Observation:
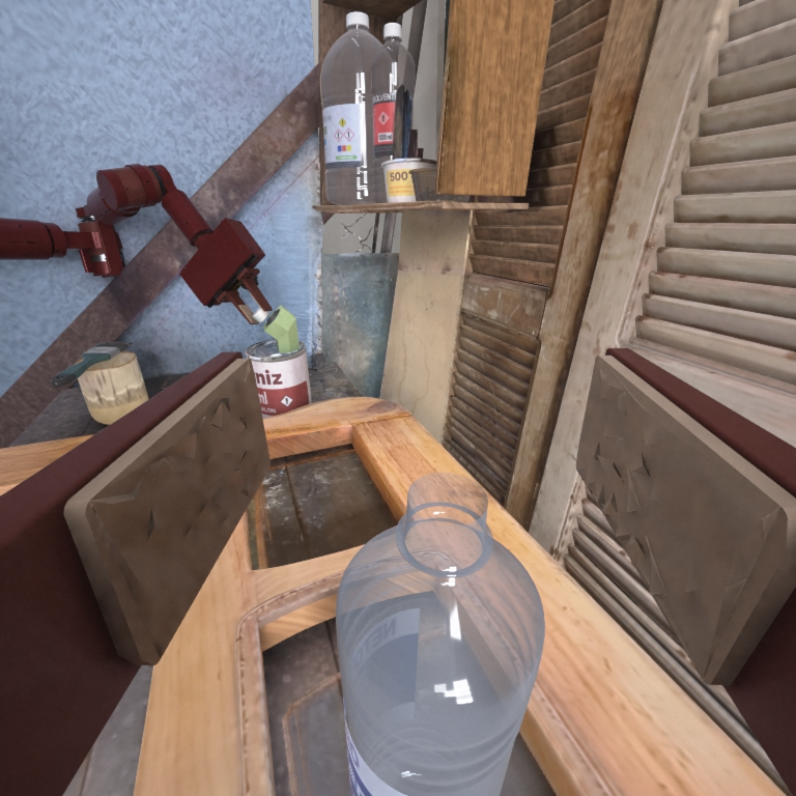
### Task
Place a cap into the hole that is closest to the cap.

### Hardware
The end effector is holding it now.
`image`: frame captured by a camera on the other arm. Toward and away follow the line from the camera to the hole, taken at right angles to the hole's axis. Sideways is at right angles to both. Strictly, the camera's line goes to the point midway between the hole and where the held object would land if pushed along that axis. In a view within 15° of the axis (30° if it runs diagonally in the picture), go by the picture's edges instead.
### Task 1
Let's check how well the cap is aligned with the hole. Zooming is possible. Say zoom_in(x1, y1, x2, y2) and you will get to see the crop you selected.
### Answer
zoom_in(210, 270, 320, 380)
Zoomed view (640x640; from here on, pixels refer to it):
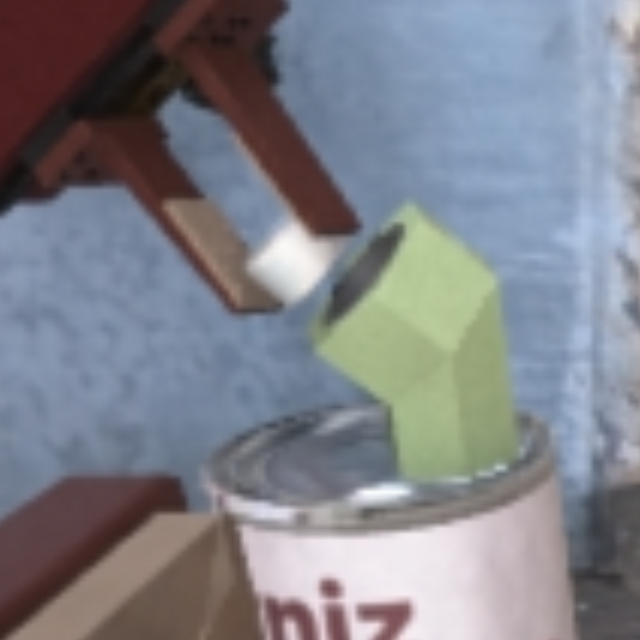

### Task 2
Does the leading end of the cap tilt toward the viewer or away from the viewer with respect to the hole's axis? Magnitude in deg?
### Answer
Toward, 5°

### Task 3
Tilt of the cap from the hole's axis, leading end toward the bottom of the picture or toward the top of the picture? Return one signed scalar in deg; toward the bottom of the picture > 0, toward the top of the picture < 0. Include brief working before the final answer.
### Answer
Leading end at (320, 270)
10 mm back along its center line: (294, 249)
If it were straight, that would be at (293, 250)
The difference has a component of 1.7 px toward the top of the picture
At about 3.23 px/mm, that's 1.7 / 3.23 = 0.5 mm
Its back end leans asin(0.5 / 10) = 3° that way, so its leading end points toward the bottom of the picture
Answer: 3

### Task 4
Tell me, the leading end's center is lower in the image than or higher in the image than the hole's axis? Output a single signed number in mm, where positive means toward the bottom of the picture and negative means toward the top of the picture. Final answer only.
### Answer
7.0

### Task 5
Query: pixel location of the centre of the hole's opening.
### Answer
(363, 274)

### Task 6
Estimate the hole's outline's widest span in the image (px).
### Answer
106 px

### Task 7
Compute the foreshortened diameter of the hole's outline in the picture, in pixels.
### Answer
23 px

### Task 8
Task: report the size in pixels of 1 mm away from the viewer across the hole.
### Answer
0.7

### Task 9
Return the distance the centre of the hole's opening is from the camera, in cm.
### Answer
78.0 cm

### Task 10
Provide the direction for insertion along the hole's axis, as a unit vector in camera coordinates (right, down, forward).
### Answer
[0.67, 0.53, 0.53]

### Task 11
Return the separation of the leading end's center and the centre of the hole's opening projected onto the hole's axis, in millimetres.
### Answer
7.2 mm

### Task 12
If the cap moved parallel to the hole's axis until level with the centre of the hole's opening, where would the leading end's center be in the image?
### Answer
(339, 285)
